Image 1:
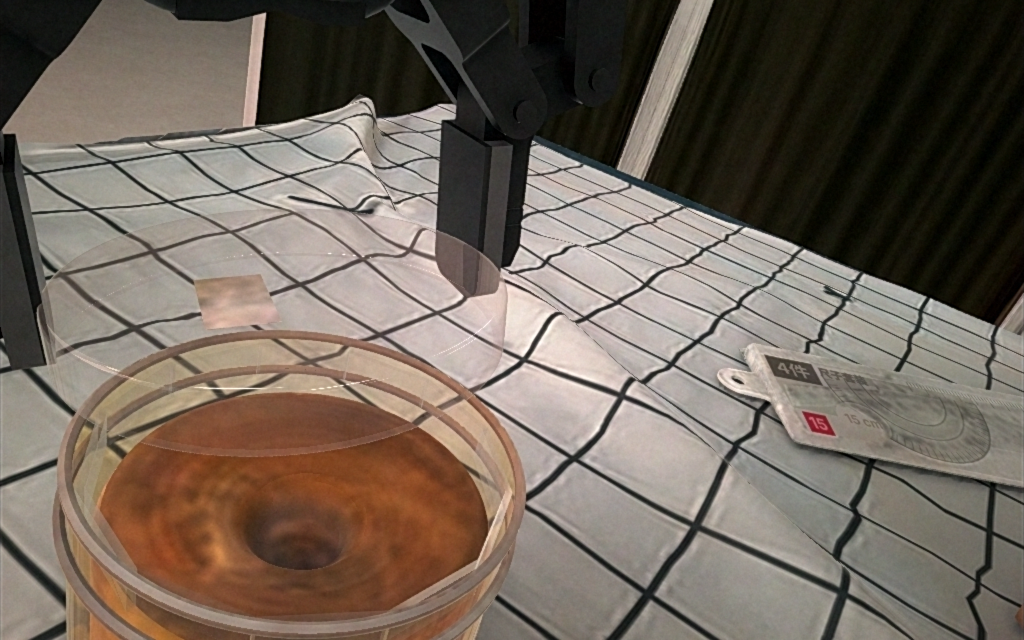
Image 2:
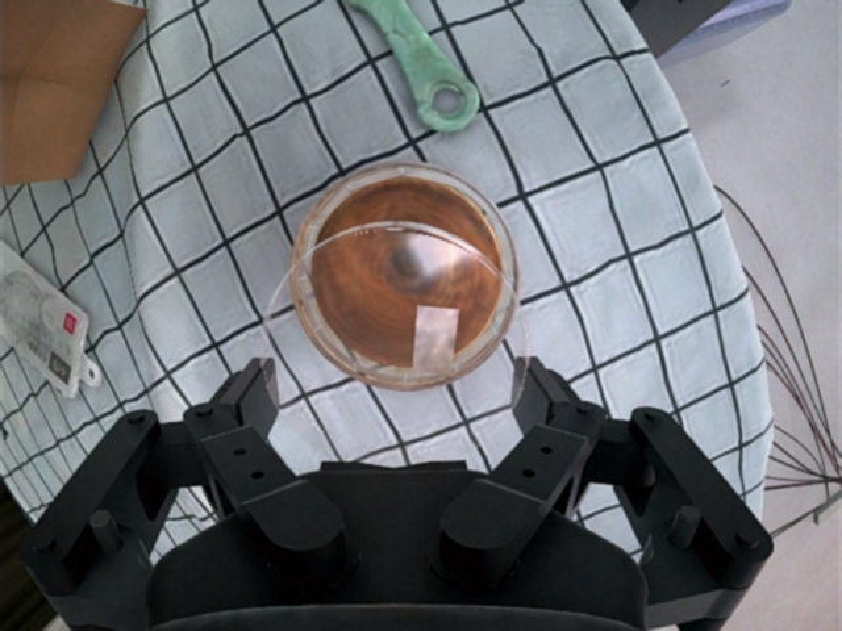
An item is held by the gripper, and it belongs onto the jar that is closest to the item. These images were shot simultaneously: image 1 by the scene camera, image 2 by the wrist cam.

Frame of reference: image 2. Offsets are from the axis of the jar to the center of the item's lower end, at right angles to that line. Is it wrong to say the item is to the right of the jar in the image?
Yes

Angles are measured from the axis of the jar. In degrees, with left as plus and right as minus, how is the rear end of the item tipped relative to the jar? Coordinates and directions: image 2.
-8.0°

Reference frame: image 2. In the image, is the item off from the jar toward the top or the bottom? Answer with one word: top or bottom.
bottom

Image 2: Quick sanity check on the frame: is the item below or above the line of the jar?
Below

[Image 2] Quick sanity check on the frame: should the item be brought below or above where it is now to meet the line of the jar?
Above

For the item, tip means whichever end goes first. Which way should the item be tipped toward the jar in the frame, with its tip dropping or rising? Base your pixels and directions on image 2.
dropping
